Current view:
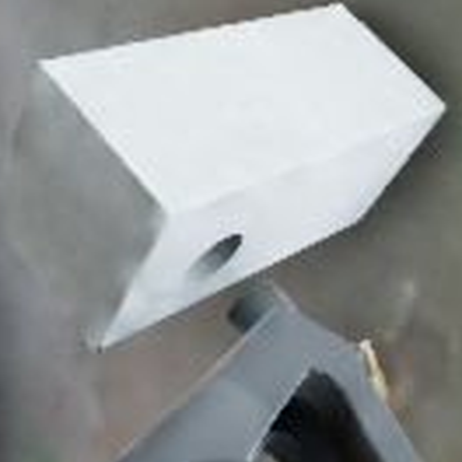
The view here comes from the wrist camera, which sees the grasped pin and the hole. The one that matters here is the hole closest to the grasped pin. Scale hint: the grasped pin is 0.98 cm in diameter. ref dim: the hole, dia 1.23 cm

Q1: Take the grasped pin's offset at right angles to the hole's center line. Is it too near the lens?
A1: No
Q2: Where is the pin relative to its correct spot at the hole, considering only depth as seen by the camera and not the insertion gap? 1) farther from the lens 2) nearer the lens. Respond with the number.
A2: 1
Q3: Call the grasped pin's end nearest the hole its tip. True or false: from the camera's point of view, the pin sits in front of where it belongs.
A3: False
